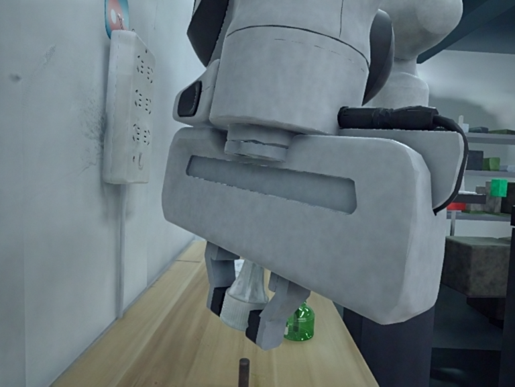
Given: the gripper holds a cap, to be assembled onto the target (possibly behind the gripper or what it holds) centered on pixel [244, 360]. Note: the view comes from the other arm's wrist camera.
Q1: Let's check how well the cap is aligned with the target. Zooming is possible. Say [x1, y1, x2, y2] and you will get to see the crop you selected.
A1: [180, 257, 310, 387]
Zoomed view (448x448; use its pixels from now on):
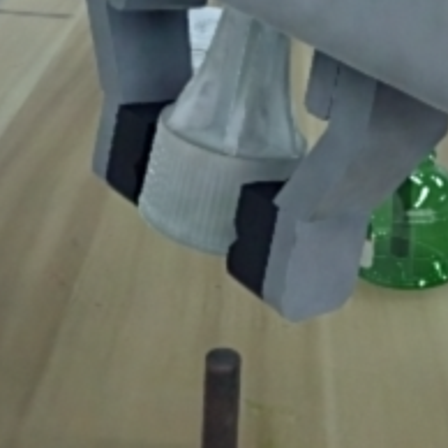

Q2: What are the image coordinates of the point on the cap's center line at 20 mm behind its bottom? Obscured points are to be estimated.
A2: (237, 113)

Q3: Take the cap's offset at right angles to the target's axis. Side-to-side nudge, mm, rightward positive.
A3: 3 mm

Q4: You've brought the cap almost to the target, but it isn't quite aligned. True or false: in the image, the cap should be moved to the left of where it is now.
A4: False

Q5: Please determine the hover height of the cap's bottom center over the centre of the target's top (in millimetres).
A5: 27 mm

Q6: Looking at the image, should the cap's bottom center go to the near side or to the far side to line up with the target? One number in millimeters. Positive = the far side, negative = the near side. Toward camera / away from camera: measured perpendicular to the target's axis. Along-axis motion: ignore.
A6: 4

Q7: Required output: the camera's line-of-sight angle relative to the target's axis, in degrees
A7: 60 degrees

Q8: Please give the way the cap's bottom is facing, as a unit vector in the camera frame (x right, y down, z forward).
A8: [-0.20, 0.98, 0.03]

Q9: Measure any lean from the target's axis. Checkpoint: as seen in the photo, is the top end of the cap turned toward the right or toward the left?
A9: right

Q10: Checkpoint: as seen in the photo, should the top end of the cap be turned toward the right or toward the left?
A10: left

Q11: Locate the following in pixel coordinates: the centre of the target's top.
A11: (223, 356)

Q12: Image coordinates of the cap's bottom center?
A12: (215, 220)

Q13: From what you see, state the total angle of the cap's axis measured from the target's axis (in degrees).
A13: 9 degrees
